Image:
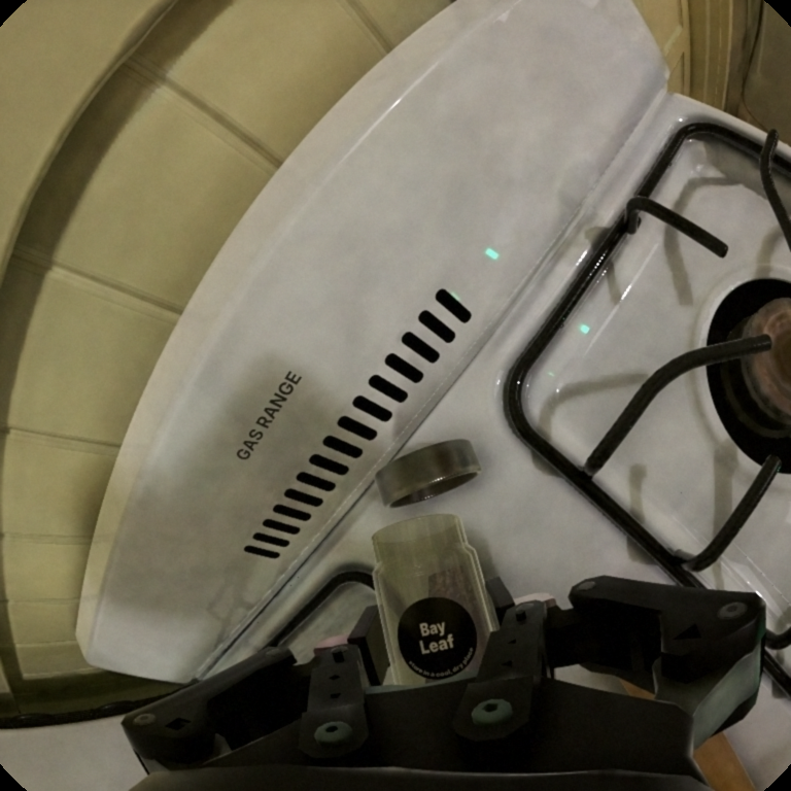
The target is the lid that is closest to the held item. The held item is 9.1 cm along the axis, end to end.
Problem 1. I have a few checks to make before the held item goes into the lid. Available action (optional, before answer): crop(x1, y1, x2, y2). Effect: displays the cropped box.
crop(320, 420, 630, 730)
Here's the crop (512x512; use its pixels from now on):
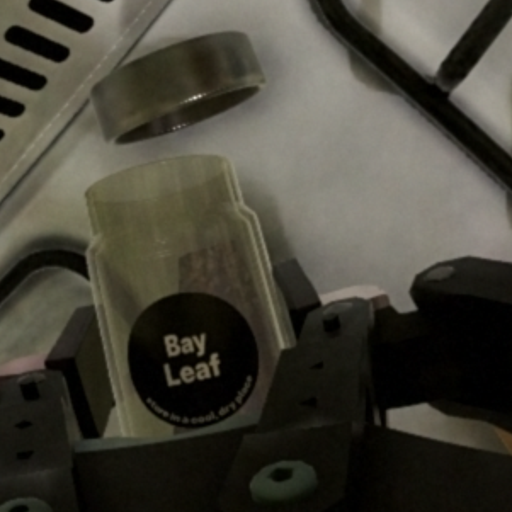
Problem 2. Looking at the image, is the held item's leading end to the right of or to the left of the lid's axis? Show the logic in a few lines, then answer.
Leading end at (158, 180), lid at (187, 117)
Gap along the axis ≈ 12.5 mm
Pushed straight in, it lands at (141, 135)
Its miss has a component of 49.7 px to the left
Scale that way ≈ 3.97 px/mm
Offset = 49.7 / 3.97 = 12.5 mm
Answer: Left
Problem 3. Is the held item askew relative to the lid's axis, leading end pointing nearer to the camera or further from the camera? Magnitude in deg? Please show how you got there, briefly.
If it were straight, the held item would be seen about 87° from end-on
It's seen about 76° from end-on
Its tail end leans 87 - 76 = 11° nearer to the camera, so its leading end points further from the camera
Answer: 11° further
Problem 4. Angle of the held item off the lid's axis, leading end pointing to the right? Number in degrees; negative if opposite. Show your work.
Leading end at (158, 180)
50 mm back along its center line: (204, 374)
If it were straight, that would be at (225, 360)
The difference has a component of 21.2 px to the left
At about 4.21 px/mm, that's 21.2 / 4.21 = 5.0 mm
Its tail end leans asin(5.0 / 50) = 6° that way, so its leading end points to the right
Answer: 6
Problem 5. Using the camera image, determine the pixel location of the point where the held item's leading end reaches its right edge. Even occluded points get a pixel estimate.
(231, 161)
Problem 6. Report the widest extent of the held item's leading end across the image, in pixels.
151
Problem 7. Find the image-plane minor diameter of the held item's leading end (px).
37
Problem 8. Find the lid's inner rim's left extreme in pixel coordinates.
(114, 143)
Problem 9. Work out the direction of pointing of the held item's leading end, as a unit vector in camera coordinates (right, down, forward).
[-0.20, -0.79, 0.58]
